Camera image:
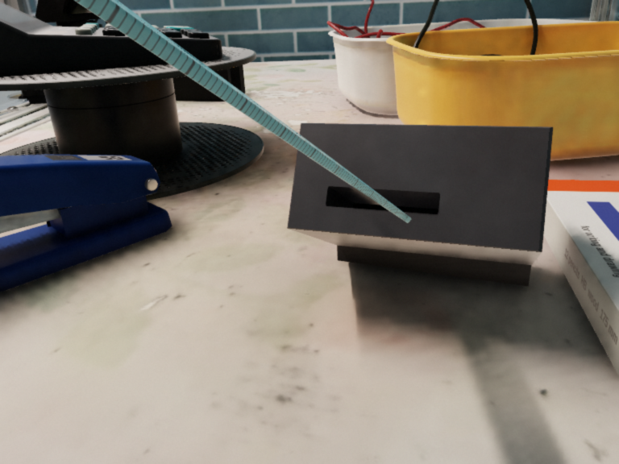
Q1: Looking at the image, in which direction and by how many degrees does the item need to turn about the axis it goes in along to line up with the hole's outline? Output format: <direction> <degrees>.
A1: counterclockwise 32
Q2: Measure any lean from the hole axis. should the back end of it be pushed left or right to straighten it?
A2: right
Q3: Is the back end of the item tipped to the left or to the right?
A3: left
